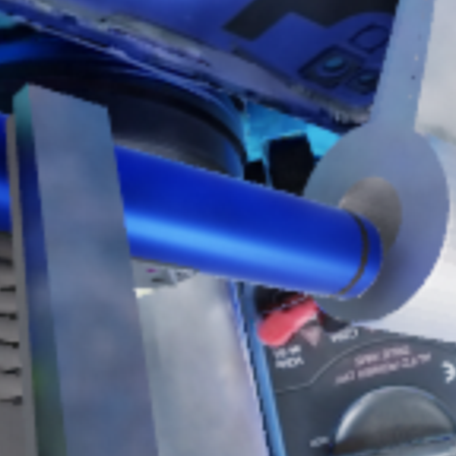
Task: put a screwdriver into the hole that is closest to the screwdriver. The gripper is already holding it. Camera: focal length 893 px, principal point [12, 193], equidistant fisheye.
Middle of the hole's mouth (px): [367, 220]
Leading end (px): [352, 257]
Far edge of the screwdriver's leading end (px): [322, 248]
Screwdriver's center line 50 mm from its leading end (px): [152, 210]
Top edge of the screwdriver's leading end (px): [363, 215]
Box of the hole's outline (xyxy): [334, 176, 401, 264]
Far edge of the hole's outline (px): [336, 212]
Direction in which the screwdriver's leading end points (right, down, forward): [0.85, 0.19, 0.49]
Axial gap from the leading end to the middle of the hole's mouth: 3.2 mm
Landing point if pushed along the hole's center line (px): [363, 259]
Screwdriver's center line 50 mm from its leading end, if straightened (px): [142, 203]
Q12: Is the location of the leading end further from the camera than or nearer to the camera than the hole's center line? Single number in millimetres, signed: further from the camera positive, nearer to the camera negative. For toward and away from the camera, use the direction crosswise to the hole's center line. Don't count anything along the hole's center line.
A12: -1.8
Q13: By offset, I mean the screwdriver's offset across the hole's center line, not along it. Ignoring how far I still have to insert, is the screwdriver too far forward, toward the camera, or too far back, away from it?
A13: It's too far forward.
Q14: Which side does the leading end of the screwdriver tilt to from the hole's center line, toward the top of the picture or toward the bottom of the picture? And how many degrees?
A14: Up, 0.6°
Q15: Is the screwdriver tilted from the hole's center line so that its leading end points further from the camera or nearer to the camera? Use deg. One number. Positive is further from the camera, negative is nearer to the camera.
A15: +3.7
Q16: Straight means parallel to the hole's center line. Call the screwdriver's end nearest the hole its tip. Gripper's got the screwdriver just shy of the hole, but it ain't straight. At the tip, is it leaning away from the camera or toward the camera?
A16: Away
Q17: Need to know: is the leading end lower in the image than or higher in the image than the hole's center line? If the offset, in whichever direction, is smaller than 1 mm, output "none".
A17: Lower
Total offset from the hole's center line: 7.6 mm
